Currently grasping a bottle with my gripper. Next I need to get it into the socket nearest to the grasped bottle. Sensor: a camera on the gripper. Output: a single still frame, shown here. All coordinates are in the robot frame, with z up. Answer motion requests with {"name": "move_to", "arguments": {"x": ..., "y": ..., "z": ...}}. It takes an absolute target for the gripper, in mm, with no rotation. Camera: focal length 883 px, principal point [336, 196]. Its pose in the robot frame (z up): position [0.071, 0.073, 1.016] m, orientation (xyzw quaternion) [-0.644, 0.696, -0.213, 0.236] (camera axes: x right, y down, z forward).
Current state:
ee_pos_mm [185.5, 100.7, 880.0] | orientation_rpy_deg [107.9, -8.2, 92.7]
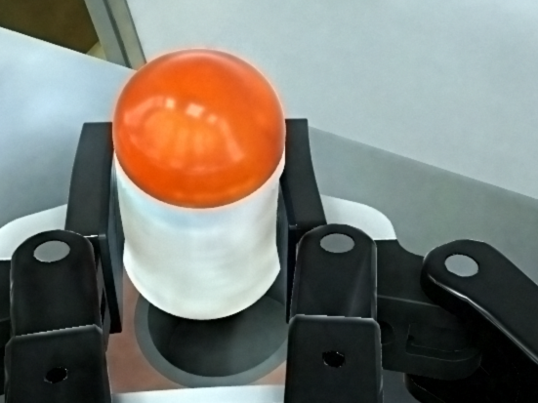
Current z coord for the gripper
880.0
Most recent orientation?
[107.9, -8.2, 92.7]
